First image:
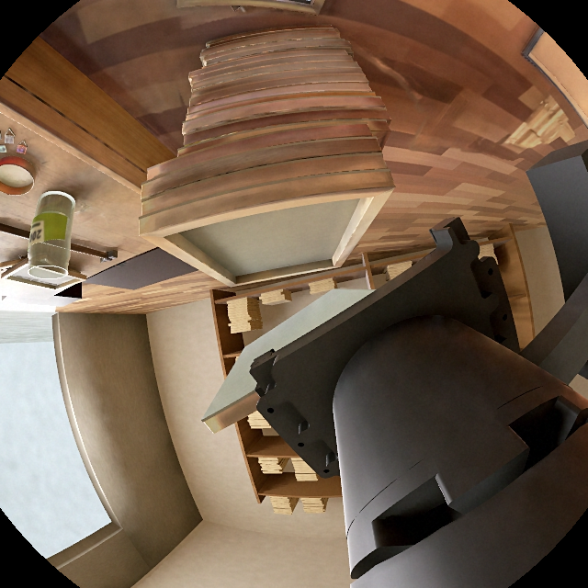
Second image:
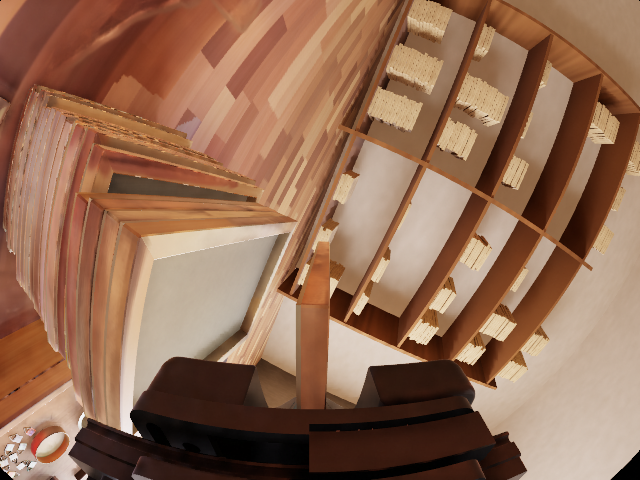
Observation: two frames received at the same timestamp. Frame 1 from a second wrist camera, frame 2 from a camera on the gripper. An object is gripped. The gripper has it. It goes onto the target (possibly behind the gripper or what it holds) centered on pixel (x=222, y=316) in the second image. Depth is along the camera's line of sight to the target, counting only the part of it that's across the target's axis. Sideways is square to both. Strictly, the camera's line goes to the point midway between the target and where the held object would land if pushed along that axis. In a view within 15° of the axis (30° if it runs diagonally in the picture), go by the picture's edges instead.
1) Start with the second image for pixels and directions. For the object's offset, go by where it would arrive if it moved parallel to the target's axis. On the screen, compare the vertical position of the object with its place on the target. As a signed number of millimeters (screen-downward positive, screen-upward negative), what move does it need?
+12.9 mm
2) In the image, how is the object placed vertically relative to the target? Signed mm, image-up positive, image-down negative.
+12.9 mm
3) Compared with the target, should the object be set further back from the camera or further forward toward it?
Further forward
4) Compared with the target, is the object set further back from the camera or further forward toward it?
Further back
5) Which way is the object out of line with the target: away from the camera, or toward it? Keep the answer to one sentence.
It is out of line away from the camera.
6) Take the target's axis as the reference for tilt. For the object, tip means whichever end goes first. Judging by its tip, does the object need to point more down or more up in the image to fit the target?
up
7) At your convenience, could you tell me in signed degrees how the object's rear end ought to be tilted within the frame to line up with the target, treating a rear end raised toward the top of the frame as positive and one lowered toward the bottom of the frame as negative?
-25°
